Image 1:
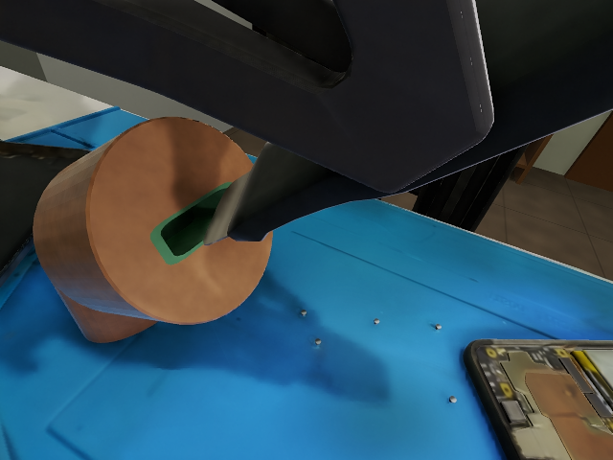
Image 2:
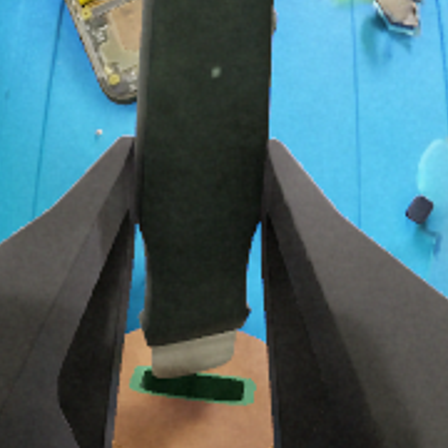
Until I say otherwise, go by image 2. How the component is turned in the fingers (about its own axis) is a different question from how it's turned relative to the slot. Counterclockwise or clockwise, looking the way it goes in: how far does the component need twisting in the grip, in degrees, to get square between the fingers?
clockwise, 19.1 degrees
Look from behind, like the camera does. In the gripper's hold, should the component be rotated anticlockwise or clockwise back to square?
It should be rotated clockwise by 19.1 degrees.
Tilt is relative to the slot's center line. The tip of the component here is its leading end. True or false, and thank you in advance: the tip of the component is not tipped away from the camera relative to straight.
False
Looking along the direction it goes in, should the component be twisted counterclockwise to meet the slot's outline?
No.
